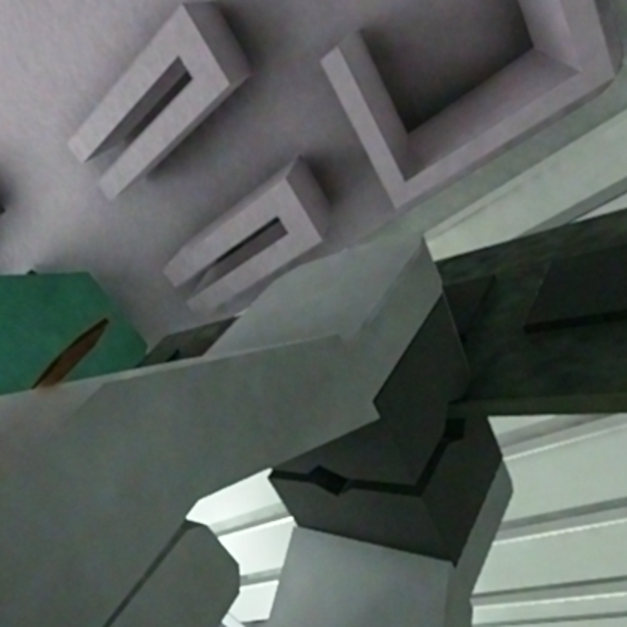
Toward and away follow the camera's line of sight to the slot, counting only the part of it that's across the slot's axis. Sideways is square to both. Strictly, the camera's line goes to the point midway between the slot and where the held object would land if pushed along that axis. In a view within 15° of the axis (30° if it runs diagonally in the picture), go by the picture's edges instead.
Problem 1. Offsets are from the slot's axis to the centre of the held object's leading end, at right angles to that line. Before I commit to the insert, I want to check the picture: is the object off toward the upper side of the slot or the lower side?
It's off toward the lower side in the picture.
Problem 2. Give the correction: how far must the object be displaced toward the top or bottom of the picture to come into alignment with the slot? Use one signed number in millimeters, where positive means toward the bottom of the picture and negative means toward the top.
-10.8 mm
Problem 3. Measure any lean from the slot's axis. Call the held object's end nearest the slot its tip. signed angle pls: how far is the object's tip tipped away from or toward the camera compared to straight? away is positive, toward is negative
+4°
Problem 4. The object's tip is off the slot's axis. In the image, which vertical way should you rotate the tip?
Down
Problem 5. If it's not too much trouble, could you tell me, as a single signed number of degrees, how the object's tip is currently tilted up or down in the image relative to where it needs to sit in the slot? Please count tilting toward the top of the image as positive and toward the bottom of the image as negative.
+7°
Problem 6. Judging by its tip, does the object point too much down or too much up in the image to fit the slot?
up
